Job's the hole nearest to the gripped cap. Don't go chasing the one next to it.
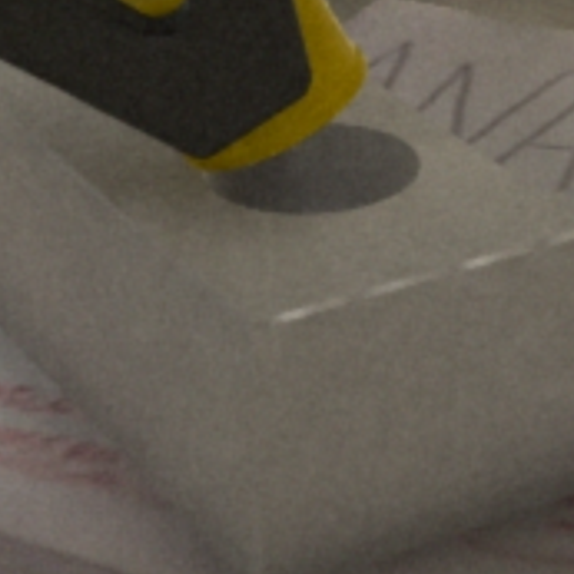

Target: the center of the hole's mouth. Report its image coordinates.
(311, 167)

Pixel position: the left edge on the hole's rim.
(203, 172)

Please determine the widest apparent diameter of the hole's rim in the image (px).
217 px

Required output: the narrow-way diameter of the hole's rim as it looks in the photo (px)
91 px

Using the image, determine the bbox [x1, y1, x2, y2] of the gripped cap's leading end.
[184, 50, 368, 172]

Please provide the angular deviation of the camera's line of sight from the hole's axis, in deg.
65 degrees

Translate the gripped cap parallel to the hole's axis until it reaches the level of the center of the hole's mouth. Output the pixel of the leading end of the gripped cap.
(278, 172)

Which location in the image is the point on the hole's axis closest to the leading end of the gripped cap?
(309, 105)

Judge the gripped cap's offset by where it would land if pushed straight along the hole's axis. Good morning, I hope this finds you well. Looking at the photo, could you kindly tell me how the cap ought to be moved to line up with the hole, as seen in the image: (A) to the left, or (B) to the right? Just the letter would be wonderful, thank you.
B

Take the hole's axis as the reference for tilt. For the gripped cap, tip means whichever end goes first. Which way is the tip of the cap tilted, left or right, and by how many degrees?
Right, 24 degrees

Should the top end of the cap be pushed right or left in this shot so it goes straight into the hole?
Right.
